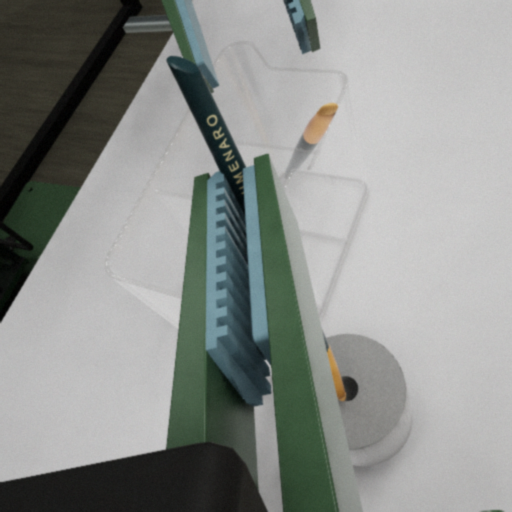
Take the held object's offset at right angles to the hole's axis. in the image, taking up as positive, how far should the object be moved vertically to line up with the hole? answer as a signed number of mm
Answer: +4.9 mm
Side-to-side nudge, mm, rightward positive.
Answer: 1.1 mm
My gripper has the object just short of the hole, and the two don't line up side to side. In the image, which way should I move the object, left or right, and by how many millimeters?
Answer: Right, 1.1 mm
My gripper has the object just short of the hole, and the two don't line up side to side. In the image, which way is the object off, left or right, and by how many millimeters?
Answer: Left, 1.1 mm
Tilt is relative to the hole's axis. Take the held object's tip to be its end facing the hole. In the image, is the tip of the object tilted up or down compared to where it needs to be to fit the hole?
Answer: down
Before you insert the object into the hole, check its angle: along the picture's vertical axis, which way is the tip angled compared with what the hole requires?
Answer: Down
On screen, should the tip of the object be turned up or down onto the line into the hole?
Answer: up
